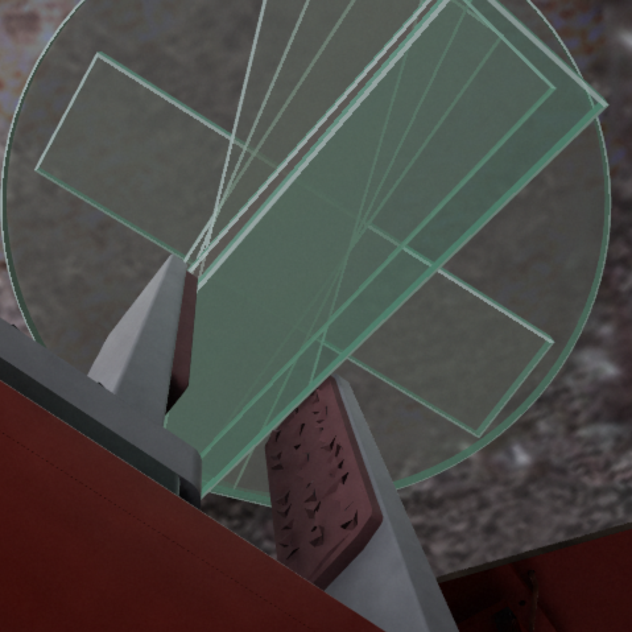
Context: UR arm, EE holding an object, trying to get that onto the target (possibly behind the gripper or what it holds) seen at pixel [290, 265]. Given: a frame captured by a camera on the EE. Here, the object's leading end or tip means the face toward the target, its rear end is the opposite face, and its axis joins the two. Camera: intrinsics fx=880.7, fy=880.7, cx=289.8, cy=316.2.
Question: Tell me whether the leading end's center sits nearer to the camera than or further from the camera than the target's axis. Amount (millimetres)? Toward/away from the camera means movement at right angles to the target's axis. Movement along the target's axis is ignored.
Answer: further, 0.2 mm
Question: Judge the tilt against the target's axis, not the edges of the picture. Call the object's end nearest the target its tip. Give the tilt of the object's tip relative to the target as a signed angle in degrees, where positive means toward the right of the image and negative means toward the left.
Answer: +4°
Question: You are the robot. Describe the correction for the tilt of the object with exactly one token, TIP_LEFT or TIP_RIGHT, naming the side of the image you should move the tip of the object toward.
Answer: TIP_LEFT
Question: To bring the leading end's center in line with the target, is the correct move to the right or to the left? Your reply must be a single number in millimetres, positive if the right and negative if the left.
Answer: -0.3
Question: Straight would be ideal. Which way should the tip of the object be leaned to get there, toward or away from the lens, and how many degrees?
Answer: Away from the lens, 11°
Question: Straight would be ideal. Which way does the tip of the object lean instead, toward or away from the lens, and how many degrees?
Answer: Toward the lens, 11°
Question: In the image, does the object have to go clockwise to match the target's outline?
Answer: Yes.
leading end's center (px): (289, 297)
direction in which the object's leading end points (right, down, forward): [0.10, -0.50, 0.86]
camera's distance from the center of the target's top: 18.0 cm
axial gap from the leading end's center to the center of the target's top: 20.7 mm
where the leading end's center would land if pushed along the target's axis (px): (291, 266)
